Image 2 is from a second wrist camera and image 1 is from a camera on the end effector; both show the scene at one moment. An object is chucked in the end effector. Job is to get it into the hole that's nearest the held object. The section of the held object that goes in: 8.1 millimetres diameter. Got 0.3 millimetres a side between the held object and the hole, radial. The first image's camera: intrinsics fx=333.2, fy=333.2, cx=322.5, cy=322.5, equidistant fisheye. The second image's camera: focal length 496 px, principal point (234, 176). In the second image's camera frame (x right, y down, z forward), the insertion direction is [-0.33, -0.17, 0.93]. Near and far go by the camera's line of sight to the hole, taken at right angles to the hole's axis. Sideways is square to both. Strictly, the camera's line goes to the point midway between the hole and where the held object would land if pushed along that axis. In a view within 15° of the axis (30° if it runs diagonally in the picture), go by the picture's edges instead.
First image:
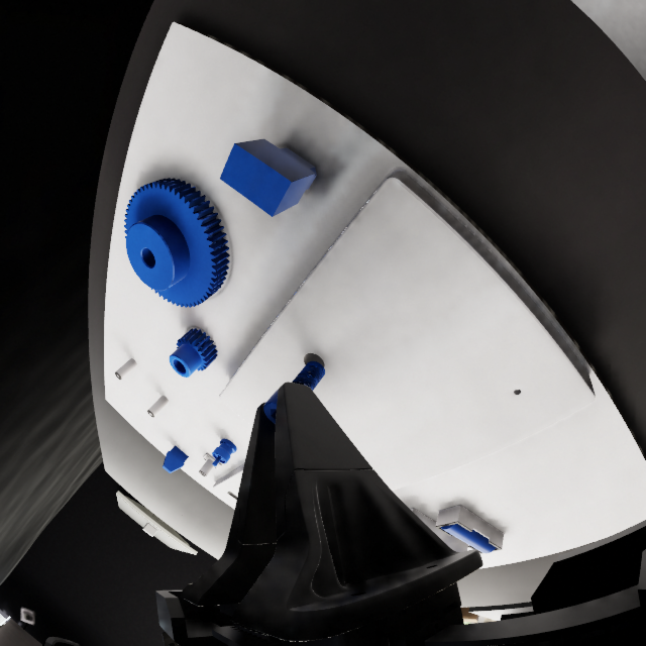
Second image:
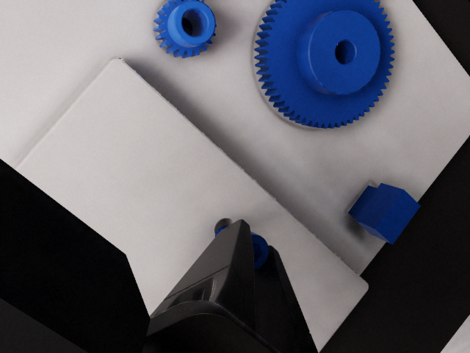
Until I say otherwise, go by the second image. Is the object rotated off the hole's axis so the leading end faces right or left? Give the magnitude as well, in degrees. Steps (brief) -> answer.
Leading end at (224, 235)
10 mm back along its center line: (233, 241)
If it were straight, that would be at (232, 242)
The difference has a component of 1.0 px right
At about 2.51 px/mm, that's 1.0 / 2.51 = 0.4 mm
Its tail end leans asin(0.4 / 10) = 2° that way, so its leading end points left
So: Left, 2°
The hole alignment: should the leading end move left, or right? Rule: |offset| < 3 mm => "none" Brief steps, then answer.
Leading end at (224, 235), hole at (225, 229)
Gap along the axis ≈ 2.1 mm
Pushed straight in, it lands at (222, 233)
Its miss has a component of 3.0 px left
Scale that way ≈ 2.38 px/mm
Offset = 3.0 / 2.38 = 1.3 mm
So: none
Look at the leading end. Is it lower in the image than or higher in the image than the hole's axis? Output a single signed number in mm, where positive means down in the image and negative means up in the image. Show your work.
Leading end at (224, 235), hole at (225, 229)
Gap along the axis ≈ 2.1 mm
Pushed straight in, it lands at (222, 233)
Its miss has a component of 4.3 px down in the image
Scale that way ≈ 2.4 px/mm
Offset = 4.3 / 2.4 = 1.8 mm
So: 1.8
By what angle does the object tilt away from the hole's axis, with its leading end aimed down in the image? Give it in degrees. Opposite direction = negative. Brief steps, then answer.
Leading end at (224, 235)
10 mm back along its center line: (233, 241)
If it were straight, that would be at (232, 242)
The difference has a component of 1.5 px up in the image
At about 2.54 px/mm, that's 1.5 / 2.54 = 0.6 mm
Its tail end leans asin(0.6 / 10) = 3° that way, so its leading end points down in the image
So: 3
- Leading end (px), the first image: (316, 368)
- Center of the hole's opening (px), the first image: (313, 362)
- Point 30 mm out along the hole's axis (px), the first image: (278, 415)
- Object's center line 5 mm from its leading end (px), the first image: (310, 376)
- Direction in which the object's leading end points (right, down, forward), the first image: [0.44, -0.49, 0.75]
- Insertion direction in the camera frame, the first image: [0.38, -0.53, 0.76]
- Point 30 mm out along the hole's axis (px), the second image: (253, 252)
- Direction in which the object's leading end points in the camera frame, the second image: [-0.37, -0.11, 0.92]
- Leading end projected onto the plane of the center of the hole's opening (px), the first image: (318, 365)
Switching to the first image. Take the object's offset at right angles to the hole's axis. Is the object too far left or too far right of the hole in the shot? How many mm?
Right, 2.2 mm
